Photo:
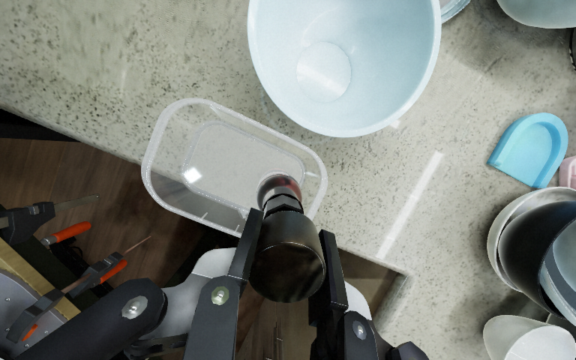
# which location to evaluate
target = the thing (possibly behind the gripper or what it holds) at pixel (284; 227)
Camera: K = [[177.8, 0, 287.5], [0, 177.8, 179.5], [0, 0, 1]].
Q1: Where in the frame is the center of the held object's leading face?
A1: (287, 237)
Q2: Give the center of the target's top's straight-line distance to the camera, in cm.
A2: 10.8 cm
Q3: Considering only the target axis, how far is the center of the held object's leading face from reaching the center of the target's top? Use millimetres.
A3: 6.8 mm
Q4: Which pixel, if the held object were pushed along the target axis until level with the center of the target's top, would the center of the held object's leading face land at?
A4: (286, 232)
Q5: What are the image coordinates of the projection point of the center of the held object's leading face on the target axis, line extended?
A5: (285, 232)
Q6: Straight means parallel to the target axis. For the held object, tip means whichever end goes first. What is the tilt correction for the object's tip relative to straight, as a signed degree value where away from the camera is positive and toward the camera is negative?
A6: +10°
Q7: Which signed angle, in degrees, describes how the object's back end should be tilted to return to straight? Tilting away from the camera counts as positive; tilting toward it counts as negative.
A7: -10°
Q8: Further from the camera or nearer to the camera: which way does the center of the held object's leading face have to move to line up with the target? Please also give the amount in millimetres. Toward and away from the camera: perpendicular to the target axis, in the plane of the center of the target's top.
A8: 3.1 mm nearer
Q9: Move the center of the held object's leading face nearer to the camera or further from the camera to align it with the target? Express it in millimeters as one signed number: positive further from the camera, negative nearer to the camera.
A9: -3.1
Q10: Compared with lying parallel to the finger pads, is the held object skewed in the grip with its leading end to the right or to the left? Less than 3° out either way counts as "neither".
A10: neither
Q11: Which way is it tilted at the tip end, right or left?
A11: right
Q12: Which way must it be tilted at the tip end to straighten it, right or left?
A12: left
